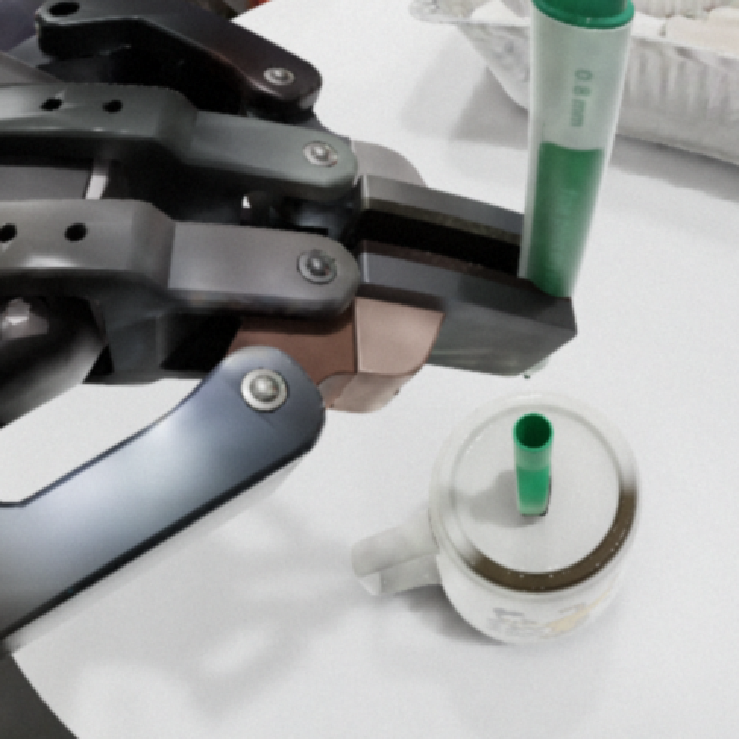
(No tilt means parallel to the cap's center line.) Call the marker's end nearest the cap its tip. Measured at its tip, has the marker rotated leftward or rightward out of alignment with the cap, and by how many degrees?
Leftward, 7°
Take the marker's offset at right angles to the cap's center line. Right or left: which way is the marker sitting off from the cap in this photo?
left
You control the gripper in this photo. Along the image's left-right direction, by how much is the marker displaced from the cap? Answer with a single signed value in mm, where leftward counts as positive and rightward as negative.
+2 mm
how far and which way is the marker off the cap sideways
2 mm left
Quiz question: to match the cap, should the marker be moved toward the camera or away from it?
Toward it
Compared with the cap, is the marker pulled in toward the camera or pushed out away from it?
Pushed out
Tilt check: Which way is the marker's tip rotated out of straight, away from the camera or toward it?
The tip is rotated 6° away from the camera.
